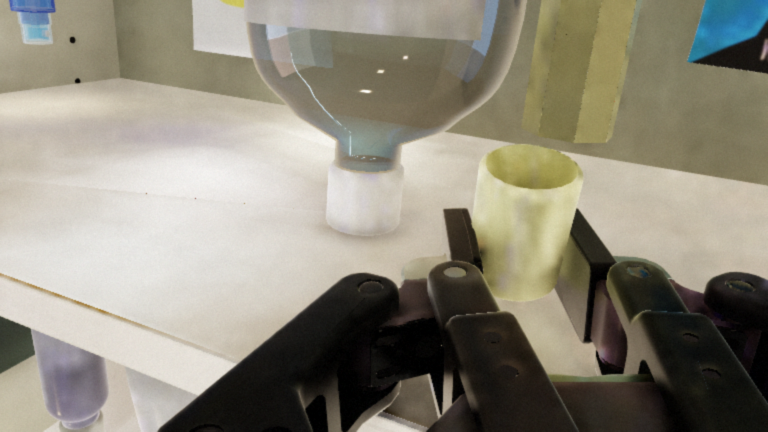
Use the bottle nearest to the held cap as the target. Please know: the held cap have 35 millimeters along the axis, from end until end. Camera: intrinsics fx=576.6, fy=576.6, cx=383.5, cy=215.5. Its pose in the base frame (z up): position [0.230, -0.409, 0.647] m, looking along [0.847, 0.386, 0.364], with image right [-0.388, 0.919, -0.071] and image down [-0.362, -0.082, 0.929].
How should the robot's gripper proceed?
Tilt the held cap's tail end 14 deg towards the camera, pivoting on its leading end. Shift the held cap 6.6 mm right. Then slide it straight on.

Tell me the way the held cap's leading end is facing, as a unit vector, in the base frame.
[-0.18, -0.16, -0.97]

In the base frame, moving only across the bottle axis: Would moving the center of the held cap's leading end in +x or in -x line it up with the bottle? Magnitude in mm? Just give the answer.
-x, 3.9 mm

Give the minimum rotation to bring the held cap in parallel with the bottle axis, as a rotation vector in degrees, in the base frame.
[9, -10, 0]

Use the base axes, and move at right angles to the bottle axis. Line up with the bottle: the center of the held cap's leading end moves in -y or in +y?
+y

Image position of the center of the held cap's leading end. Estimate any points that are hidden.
[531, 165]

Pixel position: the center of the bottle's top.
[566, 132]

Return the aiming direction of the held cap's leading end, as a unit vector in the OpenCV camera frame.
[-0.01, -0.82, -0.57]

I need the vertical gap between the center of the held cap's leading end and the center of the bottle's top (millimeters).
9.0 mm

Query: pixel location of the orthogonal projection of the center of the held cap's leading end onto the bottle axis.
[559, 169]

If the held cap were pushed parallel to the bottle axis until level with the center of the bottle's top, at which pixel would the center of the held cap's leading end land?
[537, 129]
